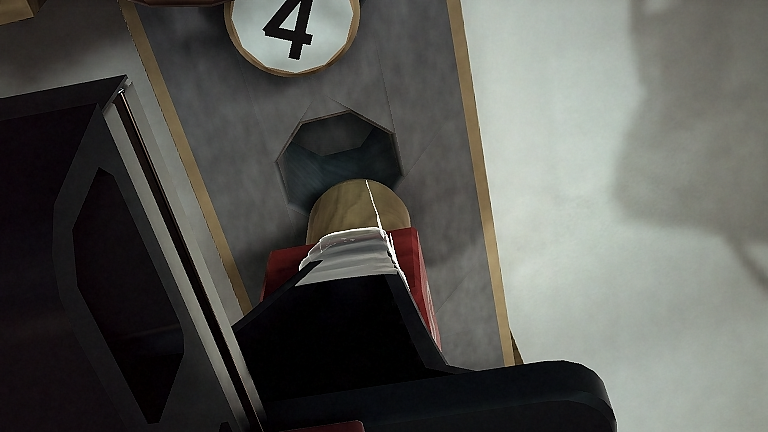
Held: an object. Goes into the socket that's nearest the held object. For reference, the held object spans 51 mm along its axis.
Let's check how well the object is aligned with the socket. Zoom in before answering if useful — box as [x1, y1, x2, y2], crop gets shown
[210, 50, 550, 390]
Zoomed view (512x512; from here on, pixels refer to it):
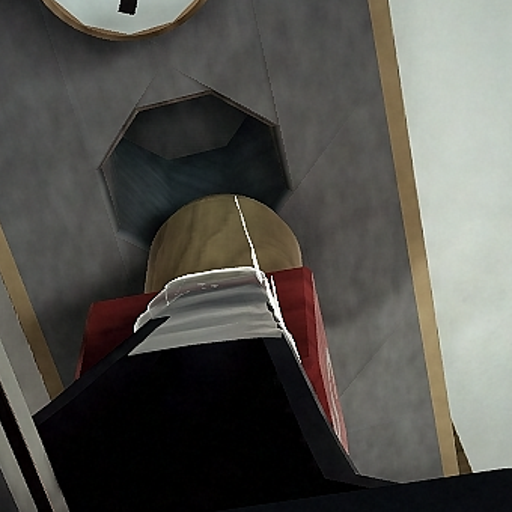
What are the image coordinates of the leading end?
x=225, y=250
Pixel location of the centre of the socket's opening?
x=195, y=181
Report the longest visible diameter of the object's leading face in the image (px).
139
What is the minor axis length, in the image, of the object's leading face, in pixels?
116
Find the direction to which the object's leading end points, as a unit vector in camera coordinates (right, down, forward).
[-0.01, -0.54, 0.84]
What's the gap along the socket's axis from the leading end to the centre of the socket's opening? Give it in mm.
2 mm
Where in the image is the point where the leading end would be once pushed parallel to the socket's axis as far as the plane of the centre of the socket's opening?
x=224, y=242
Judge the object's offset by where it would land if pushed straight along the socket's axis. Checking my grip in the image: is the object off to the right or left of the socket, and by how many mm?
Right, 3 mm
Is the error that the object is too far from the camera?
Yes
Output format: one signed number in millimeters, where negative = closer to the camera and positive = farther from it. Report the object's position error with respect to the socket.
12
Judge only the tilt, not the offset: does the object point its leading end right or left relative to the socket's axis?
Right
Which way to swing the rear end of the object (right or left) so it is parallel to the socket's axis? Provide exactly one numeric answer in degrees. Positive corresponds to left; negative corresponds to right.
-7
